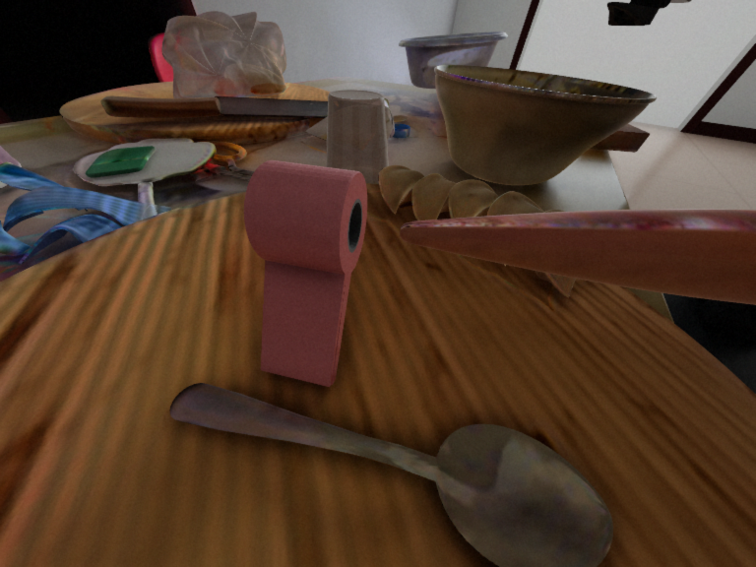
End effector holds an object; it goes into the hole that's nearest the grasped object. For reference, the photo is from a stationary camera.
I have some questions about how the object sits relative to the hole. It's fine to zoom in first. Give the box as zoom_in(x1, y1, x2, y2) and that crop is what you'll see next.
zoom_in(300, 90, 520, 310)
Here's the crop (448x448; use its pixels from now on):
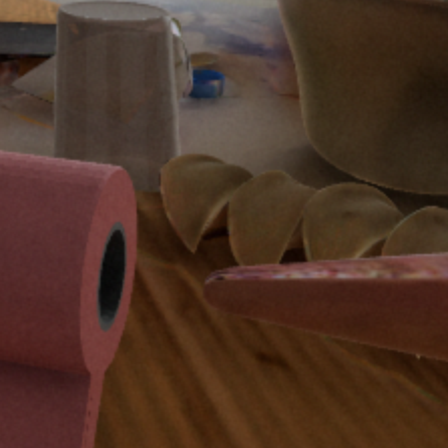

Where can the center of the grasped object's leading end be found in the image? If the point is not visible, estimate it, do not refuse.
x=204, y=288

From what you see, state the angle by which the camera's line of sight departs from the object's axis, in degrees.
87°

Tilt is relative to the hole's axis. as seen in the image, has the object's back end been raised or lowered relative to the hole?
it's been raised.

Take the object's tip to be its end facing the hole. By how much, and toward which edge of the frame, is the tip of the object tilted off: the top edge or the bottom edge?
5° toward the bottom edge

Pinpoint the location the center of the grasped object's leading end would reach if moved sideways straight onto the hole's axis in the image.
x=203, y=292

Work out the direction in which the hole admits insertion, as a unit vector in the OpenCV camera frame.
[-0.98, -0.18, 0.12]

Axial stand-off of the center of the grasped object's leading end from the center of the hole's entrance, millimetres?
15.1 mm

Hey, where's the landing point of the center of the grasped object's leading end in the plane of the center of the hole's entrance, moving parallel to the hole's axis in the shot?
x=113, y=274

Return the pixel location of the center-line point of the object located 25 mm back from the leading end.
x=366, y=301

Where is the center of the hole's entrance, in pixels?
x=113, y=278

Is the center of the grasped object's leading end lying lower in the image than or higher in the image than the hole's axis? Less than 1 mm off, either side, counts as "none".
none

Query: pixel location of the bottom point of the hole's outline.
x=107, y=324
